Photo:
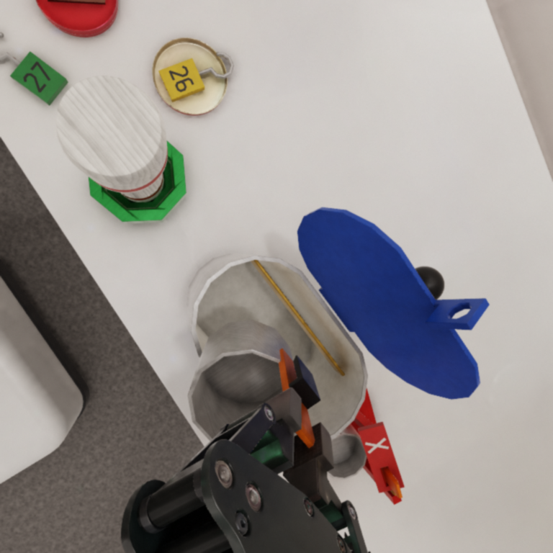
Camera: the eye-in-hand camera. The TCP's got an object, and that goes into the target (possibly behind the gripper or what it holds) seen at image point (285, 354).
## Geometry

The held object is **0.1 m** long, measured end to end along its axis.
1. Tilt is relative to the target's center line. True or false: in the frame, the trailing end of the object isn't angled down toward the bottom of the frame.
False
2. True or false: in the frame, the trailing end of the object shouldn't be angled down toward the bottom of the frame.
True
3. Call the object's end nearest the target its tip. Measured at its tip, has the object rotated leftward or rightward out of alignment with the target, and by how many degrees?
Rightward, 11°
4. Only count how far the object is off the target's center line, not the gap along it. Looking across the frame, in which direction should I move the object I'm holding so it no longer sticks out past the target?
To the right.
